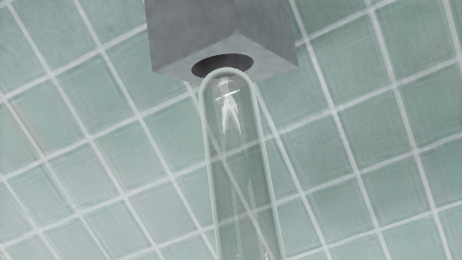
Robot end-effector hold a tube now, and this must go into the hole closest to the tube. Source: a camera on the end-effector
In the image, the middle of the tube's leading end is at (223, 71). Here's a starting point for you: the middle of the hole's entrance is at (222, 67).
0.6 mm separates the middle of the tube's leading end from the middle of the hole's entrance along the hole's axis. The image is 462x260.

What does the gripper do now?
Swing the tube's back end 8 degrees away from the camera, pivoting on its leading end. Shift the tube 2.2 mm towards the camera. Then push it straight in.

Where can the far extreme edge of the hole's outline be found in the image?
(224, 77)

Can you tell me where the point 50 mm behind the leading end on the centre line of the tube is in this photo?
(246, 221)

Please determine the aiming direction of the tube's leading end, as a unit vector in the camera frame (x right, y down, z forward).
[-0.14, -0.94, 0.31]

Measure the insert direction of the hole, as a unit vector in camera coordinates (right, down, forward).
[-0.15, -0.97, 0.17]

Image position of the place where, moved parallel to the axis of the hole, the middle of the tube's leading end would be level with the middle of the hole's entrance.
(223, 69)
